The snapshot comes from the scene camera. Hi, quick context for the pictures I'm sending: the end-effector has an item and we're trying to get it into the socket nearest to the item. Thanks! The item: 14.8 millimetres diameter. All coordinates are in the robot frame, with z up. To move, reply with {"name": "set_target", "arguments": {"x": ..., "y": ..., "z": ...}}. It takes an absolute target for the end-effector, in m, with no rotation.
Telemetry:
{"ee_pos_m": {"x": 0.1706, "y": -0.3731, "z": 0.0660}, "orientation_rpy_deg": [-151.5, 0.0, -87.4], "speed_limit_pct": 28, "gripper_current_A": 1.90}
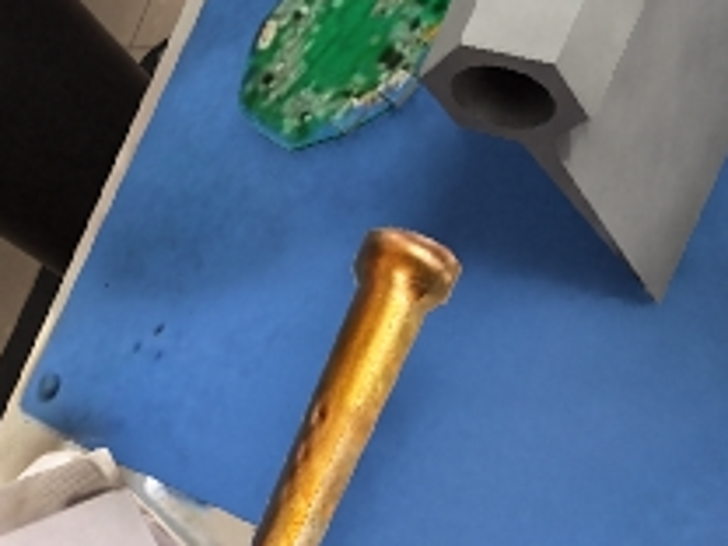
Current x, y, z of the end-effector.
{"x": 0.1706, "y": -0.3731, "z": 0.0660}
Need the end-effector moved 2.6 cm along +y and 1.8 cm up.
{"name": "set_target", "arguments": {"x": 0.1706, "y": -0.3471, "z": 0.0840}}
